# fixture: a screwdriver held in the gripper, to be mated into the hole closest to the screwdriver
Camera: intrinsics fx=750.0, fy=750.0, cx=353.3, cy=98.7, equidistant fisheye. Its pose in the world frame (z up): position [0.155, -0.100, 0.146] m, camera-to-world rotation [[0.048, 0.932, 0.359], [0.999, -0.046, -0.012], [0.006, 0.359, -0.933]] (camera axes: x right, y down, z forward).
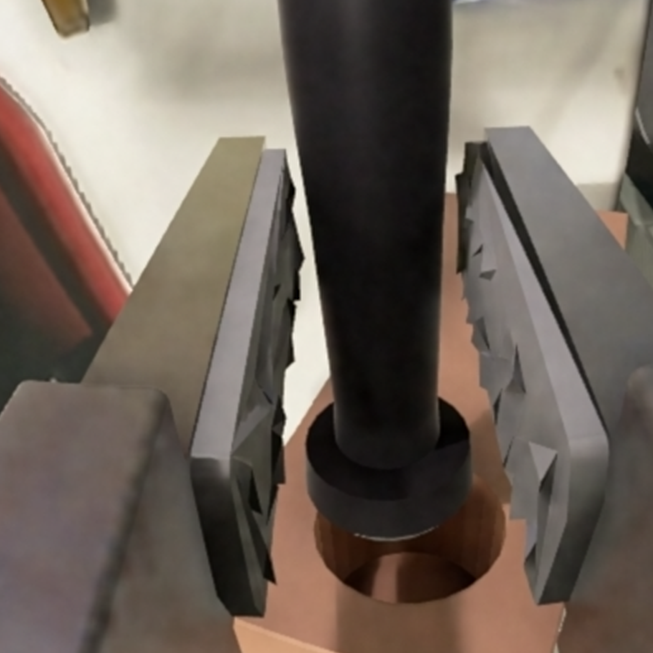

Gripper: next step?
Move the screwdriver 2.3 mm to the right. Then guide it straight in.
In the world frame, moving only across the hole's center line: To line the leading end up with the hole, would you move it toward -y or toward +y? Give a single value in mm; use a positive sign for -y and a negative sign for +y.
-2.3
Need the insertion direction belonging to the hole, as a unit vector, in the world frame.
[1.00, 0.00, 0.00]
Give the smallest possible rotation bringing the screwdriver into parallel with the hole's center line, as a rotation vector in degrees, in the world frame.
[0, 1, -1]
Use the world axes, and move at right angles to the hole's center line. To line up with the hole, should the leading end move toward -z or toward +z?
-z
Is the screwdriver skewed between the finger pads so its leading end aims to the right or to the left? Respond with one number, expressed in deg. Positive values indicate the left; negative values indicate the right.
-1
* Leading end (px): [390, 487]
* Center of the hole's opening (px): [410, 524]
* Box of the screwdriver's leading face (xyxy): [312, 434, 467, 547]
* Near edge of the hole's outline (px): [411, 604]
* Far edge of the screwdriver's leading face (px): [390, 434]
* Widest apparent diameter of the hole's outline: 193 px
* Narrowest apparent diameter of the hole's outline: 147 px
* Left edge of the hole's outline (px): [313, 524]
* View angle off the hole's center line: 36°
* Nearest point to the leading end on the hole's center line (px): [410, 482]
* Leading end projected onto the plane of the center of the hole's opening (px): [391, 529]
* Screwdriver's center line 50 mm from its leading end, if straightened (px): [376, 73]
